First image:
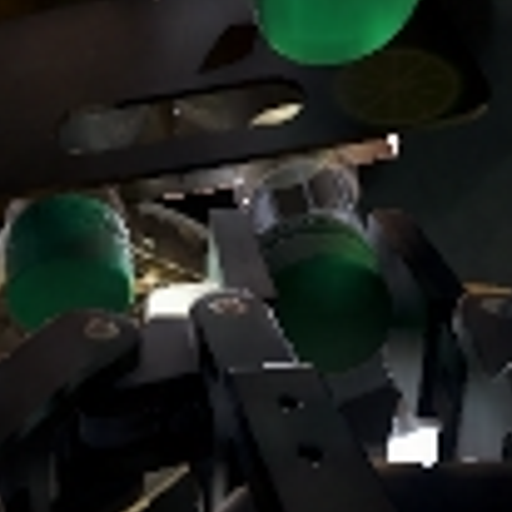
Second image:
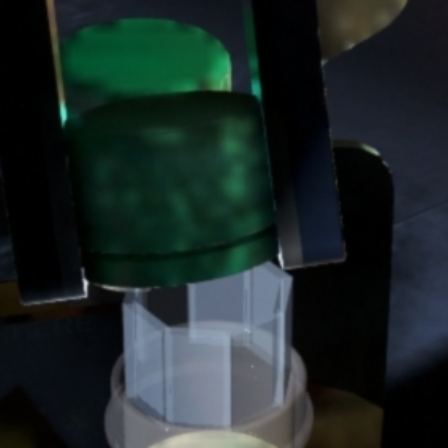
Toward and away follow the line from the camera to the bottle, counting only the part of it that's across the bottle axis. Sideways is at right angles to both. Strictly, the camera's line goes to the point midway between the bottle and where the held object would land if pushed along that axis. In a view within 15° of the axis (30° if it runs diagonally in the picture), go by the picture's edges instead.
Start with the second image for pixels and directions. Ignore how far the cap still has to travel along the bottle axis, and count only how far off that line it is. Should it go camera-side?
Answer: No.
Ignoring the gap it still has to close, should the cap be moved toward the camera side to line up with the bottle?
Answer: No
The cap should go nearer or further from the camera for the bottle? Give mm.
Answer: Further, 0.9 mm.
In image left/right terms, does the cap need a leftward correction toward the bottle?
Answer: No
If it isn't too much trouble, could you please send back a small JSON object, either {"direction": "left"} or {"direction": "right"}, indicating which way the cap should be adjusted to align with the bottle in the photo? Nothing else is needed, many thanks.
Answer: {"direction": "right"}
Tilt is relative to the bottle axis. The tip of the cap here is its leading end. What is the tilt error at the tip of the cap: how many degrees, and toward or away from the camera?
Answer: 17° toward the camera
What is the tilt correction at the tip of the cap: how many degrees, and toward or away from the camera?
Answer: 17° away from the camera
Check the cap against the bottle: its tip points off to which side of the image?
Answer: Right
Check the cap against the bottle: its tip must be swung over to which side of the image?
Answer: Left
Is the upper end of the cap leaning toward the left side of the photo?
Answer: Yes
